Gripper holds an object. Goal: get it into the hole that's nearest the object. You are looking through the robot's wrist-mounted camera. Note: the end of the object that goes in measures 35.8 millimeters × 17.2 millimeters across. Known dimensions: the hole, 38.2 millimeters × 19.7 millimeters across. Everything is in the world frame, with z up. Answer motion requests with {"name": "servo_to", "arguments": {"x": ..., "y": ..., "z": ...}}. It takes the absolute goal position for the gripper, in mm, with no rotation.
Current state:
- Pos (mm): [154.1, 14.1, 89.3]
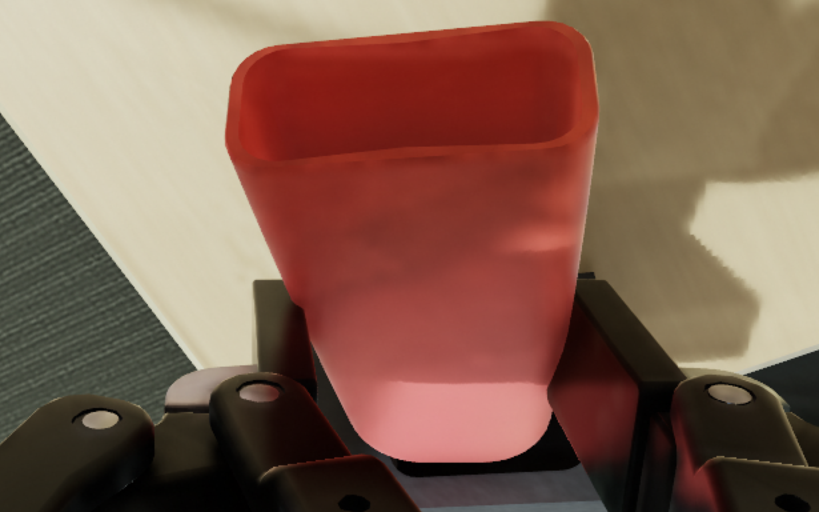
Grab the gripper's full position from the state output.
[154.1, 14.1, 89.3]

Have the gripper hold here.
{"name": "servo_to", "arguments": {"x": 154.1, "y": 14.1, "z": 89.3}}
